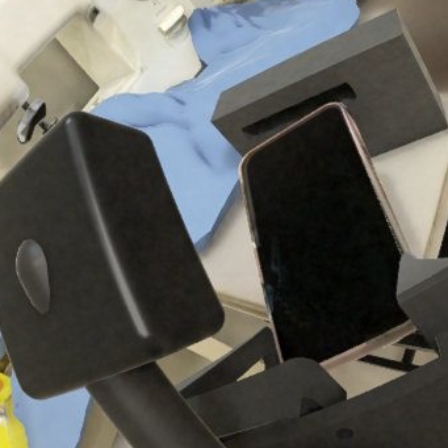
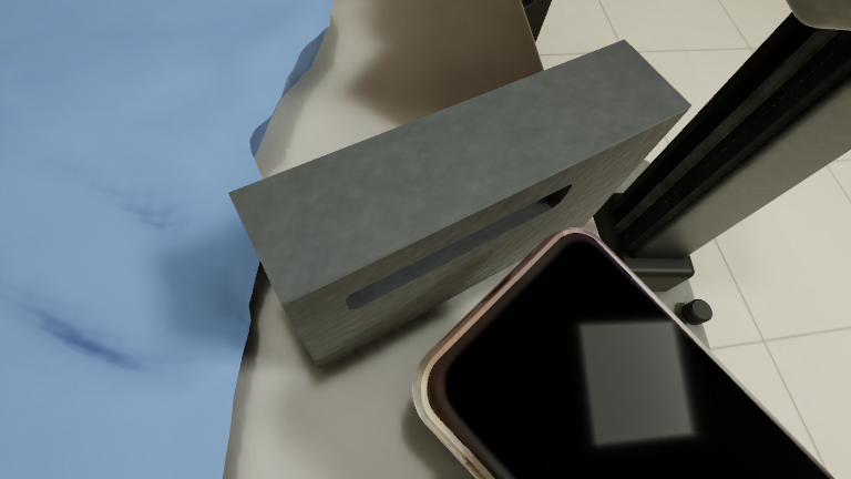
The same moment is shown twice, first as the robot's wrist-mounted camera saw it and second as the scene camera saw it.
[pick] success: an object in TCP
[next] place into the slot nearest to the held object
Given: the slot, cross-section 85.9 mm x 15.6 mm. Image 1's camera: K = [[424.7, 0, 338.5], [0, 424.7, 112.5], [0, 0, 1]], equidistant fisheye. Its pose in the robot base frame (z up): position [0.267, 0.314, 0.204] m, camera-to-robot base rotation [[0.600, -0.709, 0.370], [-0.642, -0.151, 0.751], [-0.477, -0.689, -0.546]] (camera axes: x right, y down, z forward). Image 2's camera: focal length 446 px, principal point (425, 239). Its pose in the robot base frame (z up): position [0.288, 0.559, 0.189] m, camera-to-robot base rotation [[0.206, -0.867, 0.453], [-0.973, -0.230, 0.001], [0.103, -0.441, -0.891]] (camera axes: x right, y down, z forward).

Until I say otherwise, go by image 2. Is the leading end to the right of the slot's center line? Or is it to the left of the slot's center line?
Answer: left
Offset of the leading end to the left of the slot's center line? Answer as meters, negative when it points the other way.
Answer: 0.0021
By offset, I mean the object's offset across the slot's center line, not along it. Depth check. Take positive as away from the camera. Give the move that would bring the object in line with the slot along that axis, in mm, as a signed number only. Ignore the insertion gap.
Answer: +2.0
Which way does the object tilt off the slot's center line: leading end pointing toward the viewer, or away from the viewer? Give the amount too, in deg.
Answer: toward, 12 degrees
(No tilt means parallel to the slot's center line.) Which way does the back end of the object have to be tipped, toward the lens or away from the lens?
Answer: Toward the lens
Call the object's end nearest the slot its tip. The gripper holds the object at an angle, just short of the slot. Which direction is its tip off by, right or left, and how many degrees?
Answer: Left, 10 degrees
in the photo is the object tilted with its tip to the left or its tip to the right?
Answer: left
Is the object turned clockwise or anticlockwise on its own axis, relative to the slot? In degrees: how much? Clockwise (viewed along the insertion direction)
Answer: 0 degrees
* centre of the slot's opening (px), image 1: (296, 114)
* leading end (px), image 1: (290, 131)
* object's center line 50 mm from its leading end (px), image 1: (306, 188)
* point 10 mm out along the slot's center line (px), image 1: (295, 124)
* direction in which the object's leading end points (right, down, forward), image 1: [-0.26, -0.60, 0.76]
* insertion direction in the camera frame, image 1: [0.01, -0.62, 0.78]
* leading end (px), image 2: (489, 291)
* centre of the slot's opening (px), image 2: (466, 245)
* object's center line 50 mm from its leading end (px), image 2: (609, 417)
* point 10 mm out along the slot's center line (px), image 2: (483, 270)
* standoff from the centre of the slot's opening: 0.0171 m
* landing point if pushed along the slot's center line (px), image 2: (460, 247)
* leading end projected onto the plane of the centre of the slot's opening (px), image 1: (292, 114)
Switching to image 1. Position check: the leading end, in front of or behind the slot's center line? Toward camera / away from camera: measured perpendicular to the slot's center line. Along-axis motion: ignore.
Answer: behind
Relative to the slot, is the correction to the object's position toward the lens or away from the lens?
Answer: Toward the lens
